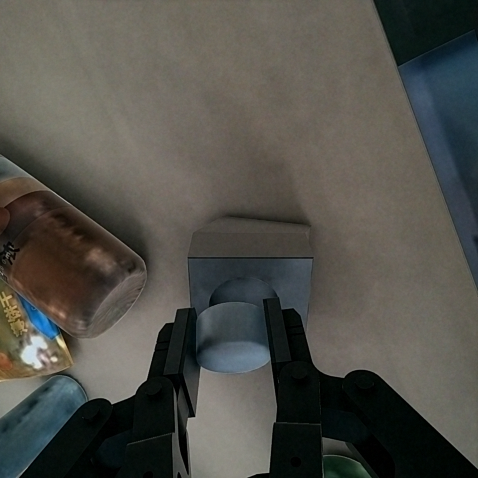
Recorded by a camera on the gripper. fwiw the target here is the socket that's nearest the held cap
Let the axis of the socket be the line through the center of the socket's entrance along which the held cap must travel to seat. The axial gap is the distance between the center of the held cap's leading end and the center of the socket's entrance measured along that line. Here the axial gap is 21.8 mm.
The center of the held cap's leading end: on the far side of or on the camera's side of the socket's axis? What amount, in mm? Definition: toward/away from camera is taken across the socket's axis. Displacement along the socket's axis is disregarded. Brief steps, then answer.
Leading end at (232, 319), socket at (244, 306)
Gap along the axis ≈ 21.8 mm
Pushed straight in, it lands at (232, 290)
Its miss has a component of 16.8 px towards the camera
Scale that way ≈ 1.76 px/mm
Offset = 16.8 / 1.76 = 9.5 mm
Answer: camera's side, 9.5 mm
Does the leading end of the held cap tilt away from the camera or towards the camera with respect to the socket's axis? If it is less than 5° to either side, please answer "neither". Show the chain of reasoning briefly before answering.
If it were straight, the held cap would be seen about 38° from end-on
It's seen about 61° from end-on
Its rear end leans 61 - 38 = 23° away from the camera, so its leading end points towards the camera
Answer: towards
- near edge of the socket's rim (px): (244, 276)
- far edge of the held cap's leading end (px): (231, 336)
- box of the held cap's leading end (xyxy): [196, 301, 267, 336]
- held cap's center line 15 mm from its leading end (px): (234, 354)
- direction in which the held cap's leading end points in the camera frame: [-0.07, -0.76, 0.64]
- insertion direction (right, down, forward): [0.00, -0.45, 0.89]
